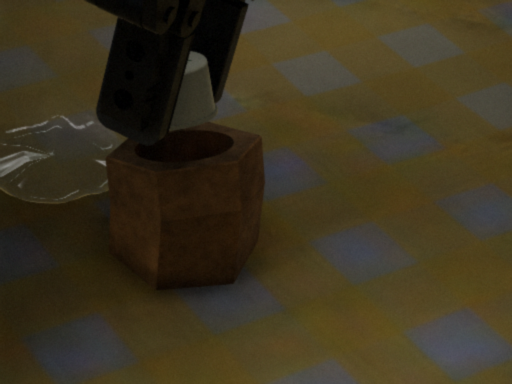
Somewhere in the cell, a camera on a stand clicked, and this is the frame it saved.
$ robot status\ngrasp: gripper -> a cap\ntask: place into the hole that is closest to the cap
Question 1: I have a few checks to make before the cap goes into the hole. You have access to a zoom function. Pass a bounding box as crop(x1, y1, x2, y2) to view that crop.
crop(80, 50, 280, 250)
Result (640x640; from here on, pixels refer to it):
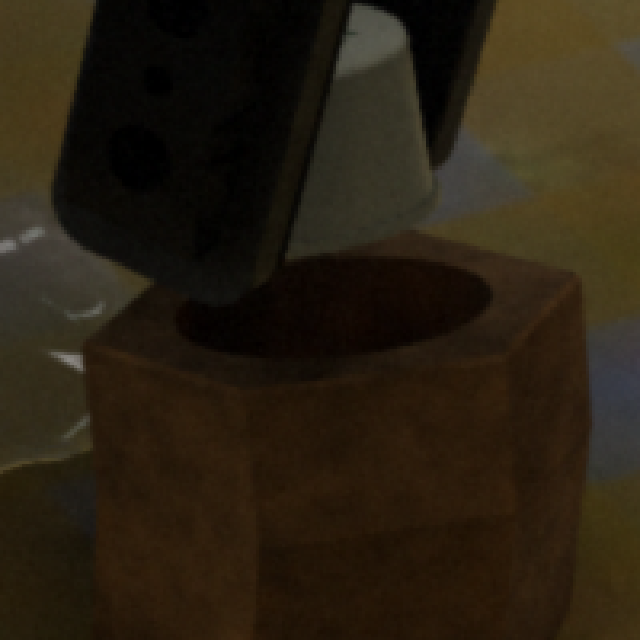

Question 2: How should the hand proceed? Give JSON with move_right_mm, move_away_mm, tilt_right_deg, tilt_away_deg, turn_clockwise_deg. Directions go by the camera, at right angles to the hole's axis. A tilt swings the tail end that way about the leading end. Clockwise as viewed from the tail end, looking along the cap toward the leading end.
{"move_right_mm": 4.2, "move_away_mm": 16.7, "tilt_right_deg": 1, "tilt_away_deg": 0, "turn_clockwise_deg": 0}
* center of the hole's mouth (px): (333, 306)
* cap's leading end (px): (282, 212)
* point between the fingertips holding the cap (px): (264, 145)
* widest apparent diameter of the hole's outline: 318 px
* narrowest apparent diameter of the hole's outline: 98 px
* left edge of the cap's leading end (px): (121, 230)
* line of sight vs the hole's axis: 72 deg
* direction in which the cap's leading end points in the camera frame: [0.09, 0.94, 0.33]
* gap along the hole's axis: 15 mm
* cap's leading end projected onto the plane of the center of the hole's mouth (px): (296, 362)
